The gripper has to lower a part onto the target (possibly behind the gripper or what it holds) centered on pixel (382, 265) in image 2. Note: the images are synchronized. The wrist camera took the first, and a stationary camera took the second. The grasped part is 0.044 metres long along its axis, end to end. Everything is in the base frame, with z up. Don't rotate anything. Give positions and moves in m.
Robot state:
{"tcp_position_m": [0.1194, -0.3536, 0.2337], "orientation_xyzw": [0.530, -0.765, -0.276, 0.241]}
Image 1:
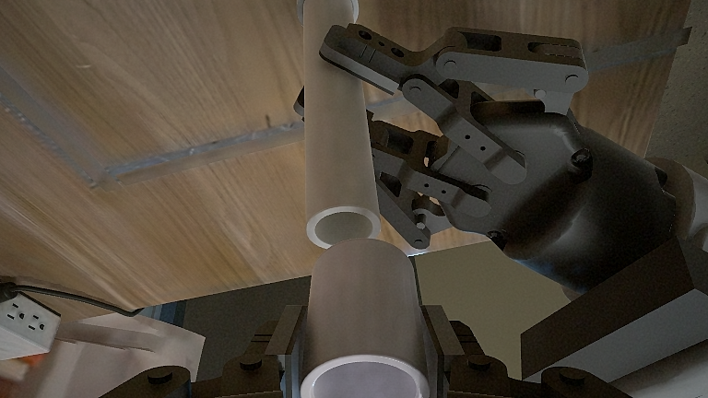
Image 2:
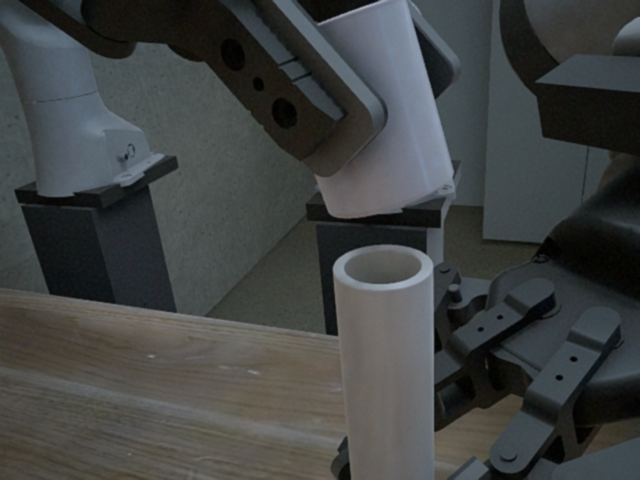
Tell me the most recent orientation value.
[0.530, -0.765, -0.276, 0.241]
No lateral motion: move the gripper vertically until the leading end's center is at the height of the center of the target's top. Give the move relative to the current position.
[0.0000, 0.0000, -0.0191]
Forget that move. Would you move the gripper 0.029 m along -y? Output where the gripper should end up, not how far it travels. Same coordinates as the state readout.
[0.1194, -0.3826, 0.2337]
